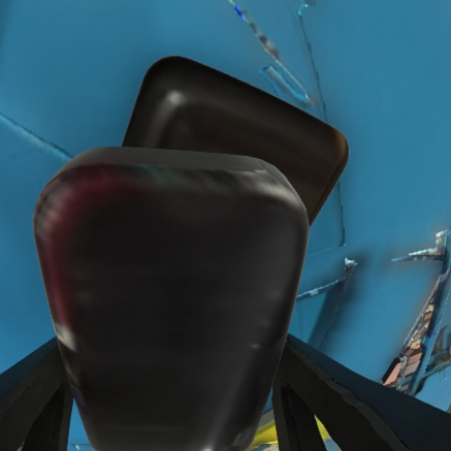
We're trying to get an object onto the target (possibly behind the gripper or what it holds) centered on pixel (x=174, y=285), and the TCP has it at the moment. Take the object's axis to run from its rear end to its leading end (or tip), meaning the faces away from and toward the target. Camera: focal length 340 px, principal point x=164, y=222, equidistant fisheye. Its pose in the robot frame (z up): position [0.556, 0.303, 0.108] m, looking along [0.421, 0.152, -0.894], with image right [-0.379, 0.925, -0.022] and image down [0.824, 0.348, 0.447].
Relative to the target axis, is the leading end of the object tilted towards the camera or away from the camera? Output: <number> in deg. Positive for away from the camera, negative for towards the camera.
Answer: -1.5
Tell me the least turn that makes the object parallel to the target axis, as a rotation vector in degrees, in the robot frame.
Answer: [1, -1, 0]
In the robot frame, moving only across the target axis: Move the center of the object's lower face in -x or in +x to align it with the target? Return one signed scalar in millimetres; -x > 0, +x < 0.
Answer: +6.4
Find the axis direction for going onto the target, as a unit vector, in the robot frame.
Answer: [0.00, 0.00, -1.00]
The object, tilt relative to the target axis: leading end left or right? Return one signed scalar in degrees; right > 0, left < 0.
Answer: -0.9
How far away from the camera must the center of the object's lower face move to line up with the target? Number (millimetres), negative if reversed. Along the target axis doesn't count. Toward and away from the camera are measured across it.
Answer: -7.5
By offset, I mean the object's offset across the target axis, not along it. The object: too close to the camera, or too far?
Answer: Too far
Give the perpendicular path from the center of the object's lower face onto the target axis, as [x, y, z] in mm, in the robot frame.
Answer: [-6.4, -4.1, 0.0]
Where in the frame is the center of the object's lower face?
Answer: x=178, y=344
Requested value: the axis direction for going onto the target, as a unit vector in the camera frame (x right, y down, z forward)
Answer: [0.02, -0.45, 0.89]
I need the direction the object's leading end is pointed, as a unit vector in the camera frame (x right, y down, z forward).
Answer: [0.01, -0.47, 0.88]
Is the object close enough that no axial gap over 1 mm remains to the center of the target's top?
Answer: no
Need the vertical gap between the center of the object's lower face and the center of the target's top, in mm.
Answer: 20.0
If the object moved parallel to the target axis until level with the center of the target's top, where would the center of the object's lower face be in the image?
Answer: x=178, y=302
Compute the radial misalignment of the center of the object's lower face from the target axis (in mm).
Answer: 7.6
